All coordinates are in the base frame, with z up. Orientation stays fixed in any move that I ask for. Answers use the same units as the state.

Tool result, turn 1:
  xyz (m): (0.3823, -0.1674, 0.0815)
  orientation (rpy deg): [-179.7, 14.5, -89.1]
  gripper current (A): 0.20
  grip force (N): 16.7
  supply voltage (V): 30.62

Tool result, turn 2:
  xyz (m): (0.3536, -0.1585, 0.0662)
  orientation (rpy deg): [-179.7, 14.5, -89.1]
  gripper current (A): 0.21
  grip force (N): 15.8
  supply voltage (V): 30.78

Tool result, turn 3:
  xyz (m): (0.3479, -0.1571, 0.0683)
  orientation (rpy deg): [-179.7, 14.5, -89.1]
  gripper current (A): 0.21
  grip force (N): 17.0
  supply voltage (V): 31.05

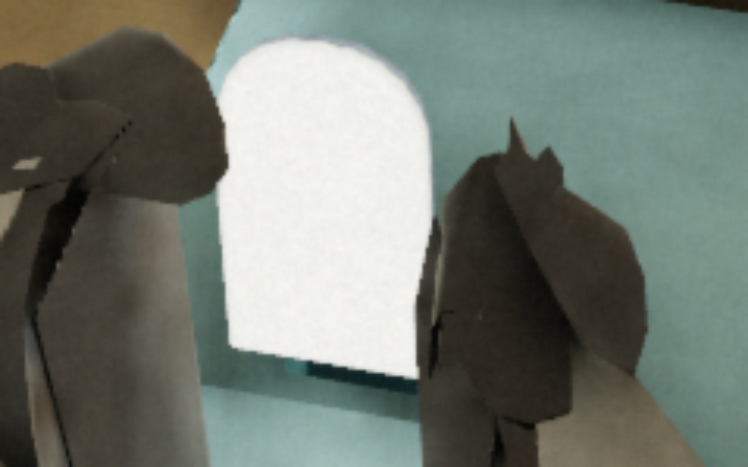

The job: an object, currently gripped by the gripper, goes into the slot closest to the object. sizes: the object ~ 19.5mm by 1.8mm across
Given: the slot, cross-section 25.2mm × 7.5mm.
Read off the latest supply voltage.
31.05 V

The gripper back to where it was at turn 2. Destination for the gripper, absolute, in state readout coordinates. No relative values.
(0.3536, -0.1585, 0.0662)
